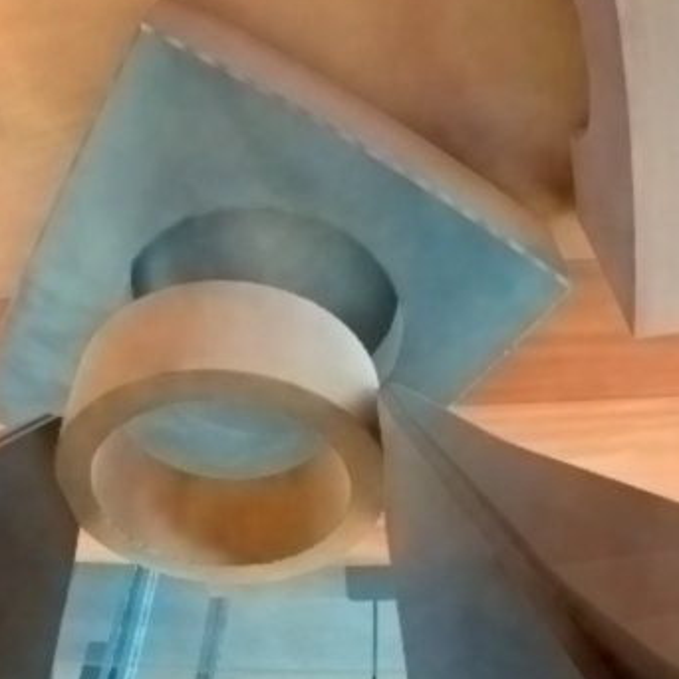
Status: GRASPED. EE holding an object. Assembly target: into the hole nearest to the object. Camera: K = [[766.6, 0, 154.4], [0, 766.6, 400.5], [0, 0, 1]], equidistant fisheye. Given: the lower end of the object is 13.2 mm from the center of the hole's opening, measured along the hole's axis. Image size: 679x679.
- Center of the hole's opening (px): [258, 331]
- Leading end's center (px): [227, 404]
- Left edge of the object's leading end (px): [77, 386]
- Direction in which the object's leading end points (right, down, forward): [0.13, -0.70, 0.70]
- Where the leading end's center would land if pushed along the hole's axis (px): [238, 341]
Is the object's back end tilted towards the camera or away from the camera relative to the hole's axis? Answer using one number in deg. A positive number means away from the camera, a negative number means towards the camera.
1
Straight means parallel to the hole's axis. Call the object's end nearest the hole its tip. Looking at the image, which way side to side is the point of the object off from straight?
Left
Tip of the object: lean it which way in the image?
Right
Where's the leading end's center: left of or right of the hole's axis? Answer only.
Left
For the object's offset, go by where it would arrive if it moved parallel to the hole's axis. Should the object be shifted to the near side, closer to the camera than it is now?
Yes
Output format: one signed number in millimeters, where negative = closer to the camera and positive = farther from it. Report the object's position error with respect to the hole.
2.3
